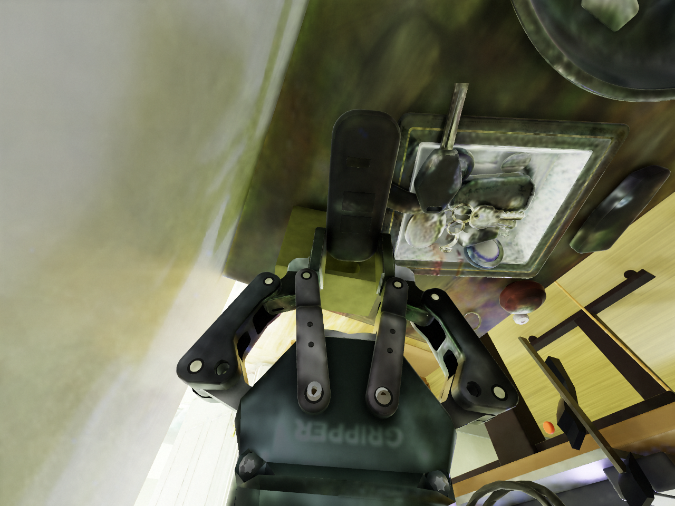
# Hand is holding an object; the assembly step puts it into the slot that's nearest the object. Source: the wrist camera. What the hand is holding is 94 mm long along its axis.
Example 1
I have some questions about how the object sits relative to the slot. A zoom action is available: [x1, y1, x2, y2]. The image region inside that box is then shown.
[230, 60, 470, 300]
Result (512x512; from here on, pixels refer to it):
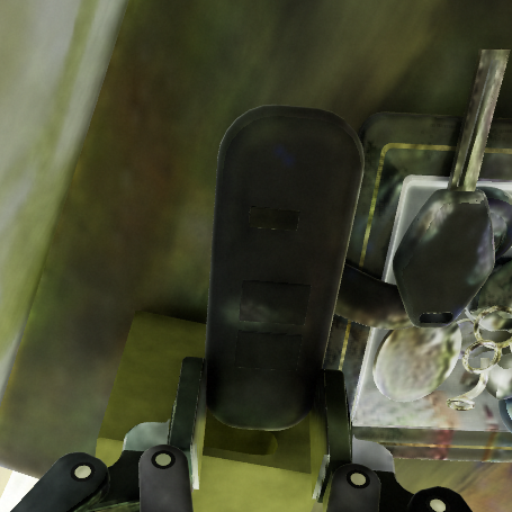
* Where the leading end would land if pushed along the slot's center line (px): (249, 440)
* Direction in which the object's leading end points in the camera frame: [-0.08, 0.80, 0.59]
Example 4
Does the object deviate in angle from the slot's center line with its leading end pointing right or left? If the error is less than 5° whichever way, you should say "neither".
Right
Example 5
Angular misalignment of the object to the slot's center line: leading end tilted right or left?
Right
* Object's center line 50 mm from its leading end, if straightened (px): (299, 286)
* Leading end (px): (254, 424)
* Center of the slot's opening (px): (223, 434)
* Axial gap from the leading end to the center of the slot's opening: 7 mm
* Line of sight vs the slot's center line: 52°
